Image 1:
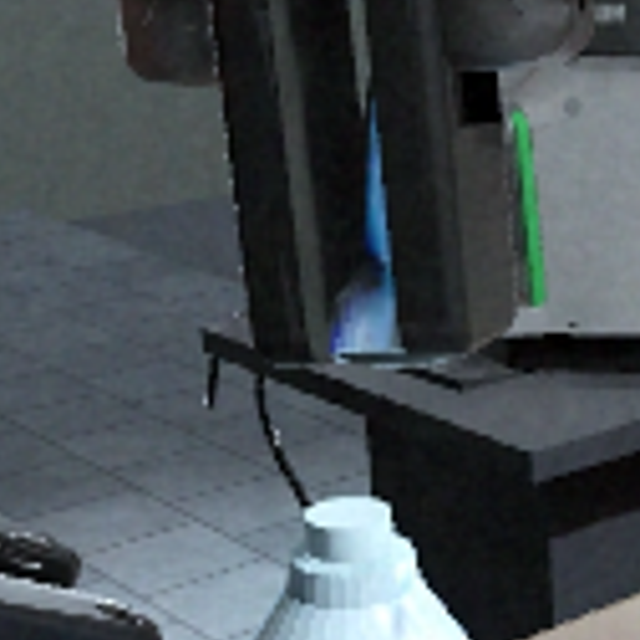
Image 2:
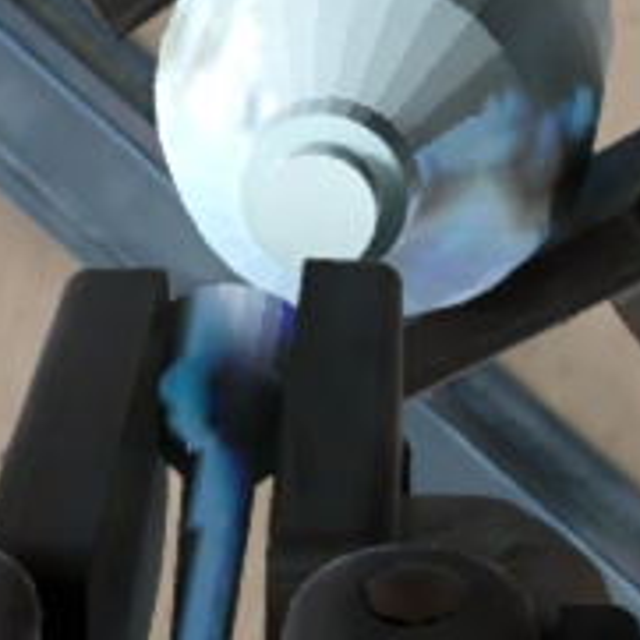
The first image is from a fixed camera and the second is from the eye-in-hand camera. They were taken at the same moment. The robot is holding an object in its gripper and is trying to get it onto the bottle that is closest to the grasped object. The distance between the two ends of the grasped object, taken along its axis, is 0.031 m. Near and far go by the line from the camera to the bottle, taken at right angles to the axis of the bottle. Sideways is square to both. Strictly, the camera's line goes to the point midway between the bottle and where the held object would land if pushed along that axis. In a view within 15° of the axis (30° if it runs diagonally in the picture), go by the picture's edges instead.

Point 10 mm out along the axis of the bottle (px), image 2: (297, 254)
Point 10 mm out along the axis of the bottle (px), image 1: (340, 420)

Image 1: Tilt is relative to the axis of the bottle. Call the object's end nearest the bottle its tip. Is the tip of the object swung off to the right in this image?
No.

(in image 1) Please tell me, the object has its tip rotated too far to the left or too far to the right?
Too far to the left.
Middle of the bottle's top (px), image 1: (347, 512)
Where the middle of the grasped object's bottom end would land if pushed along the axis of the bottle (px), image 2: (266, 289)
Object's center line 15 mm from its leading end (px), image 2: (209, 532)

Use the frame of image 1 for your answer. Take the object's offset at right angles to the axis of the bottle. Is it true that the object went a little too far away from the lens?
Yes

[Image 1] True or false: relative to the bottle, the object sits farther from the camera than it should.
True
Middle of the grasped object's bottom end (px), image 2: (233, 358)
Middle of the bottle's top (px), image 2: (315, 214)
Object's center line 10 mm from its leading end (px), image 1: (387, 261)
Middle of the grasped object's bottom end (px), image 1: (387, 358)
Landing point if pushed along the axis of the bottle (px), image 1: (397, 494)

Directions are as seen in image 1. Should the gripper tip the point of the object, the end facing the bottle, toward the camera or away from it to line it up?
Away from it

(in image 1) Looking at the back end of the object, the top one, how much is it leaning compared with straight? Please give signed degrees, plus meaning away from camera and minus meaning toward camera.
+24°

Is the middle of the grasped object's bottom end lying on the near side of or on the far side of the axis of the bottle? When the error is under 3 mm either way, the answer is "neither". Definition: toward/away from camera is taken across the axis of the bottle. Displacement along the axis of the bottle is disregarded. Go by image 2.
Far side

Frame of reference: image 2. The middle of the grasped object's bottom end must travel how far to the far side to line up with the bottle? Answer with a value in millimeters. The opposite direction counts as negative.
-6.7

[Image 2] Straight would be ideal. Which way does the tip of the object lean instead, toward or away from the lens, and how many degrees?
Toward the lens, 21°

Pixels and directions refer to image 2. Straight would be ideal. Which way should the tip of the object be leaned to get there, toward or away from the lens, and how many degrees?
Away from the lens, 21°
